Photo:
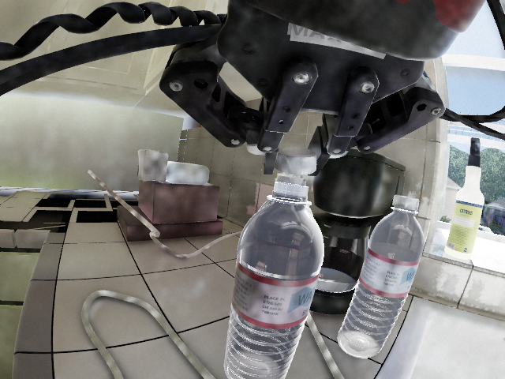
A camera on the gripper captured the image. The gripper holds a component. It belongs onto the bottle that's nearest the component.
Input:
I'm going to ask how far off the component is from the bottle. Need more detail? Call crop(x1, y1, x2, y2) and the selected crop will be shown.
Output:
crop(260, 130, 360, 230)
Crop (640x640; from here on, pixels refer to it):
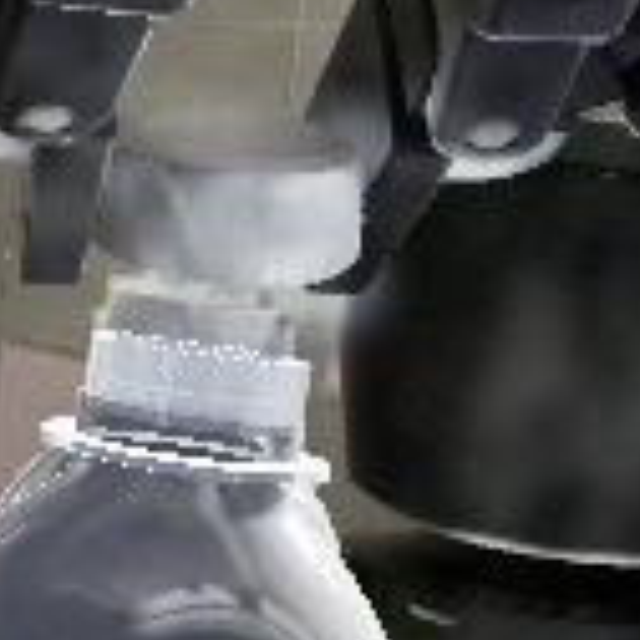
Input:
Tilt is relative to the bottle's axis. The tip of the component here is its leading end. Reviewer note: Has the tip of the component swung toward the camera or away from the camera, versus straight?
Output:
The tip has swung 21° away from the camera.
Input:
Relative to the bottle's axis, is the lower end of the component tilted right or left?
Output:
Right
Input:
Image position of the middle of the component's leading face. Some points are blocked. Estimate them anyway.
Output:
(220, 236)
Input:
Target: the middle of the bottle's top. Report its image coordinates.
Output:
(200, 347)
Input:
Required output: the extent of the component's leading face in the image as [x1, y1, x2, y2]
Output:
[82, 193, 357, 289]
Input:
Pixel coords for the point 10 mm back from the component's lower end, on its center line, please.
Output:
(228, 148)
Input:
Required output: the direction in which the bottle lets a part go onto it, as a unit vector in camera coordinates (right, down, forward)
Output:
[-0.13, 0.99, 0.10]
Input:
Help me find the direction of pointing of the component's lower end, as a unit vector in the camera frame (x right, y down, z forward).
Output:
[-0.02, 0.90, 0.43]
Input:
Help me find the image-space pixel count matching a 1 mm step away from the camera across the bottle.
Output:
0.5
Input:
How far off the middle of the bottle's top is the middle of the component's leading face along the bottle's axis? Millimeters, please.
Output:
12.1 mm
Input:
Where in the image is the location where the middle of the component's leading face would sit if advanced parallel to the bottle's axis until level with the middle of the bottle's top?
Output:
(204, 348)
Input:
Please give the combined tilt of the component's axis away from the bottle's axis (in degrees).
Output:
21 degrees
